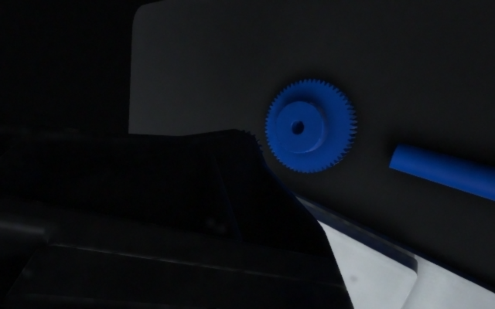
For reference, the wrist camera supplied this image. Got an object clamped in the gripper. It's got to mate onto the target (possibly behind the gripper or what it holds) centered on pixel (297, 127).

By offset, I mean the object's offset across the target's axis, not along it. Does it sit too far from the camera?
Yes.

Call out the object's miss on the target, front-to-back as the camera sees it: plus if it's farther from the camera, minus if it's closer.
+14 mm

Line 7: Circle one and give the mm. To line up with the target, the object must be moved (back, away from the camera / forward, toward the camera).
Forward, toward the camera, 14 mm

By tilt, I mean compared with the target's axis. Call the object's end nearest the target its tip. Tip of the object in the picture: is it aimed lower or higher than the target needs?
higher

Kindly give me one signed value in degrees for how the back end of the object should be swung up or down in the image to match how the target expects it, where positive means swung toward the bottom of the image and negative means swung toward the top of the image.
-13°

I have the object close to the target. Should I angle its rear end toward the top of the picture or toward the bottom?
Top

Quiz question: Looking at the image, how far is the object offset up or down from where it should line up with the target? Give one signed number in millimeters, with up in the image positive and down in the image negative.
-11 mm

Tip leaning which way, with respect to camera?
Away from the camera.

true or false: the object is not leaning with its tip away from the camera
false

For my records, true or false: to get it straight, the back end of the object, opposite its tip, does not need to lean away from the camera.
False
